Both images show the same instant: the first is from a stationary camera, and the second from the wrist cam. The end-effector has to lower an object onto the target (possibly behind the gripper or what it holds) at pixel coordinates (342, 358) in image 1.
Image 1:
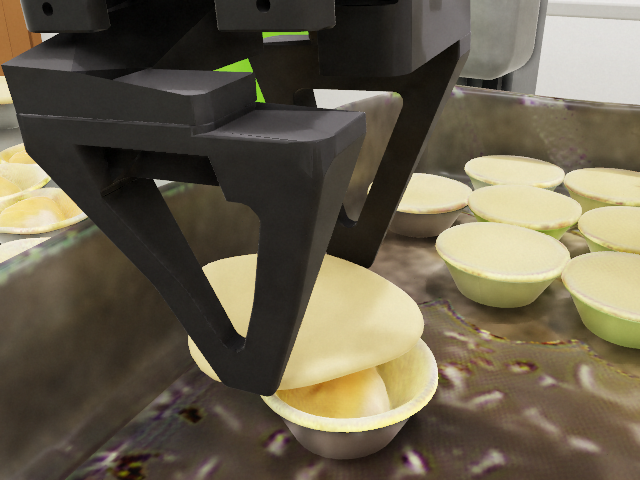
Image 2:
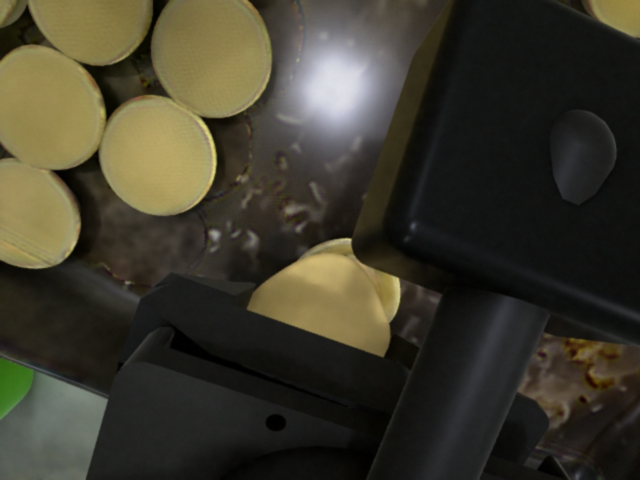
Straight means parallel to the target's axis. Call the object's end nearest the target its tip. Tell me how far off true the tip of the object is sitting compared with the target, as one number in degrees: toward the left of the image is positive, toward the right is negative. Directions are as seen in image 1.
-3°
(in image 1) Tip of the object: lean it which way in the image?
Left
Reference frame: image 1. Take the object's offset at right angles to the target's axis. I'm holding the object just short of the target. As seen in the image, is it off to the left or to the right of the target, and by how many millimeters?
To the left, 11.3 mm
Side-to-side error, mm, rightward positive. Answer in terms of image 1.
-11.3 mm
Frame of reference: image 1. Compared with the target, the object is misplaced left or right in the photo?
Left
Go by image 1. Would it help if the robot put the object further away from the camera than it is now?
No
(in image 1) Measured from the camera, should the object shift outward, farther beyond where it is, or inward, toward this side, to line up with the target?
Inward
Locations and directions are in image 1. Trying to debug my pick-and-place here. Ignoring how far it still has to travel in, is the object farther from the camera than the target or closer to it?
Farther
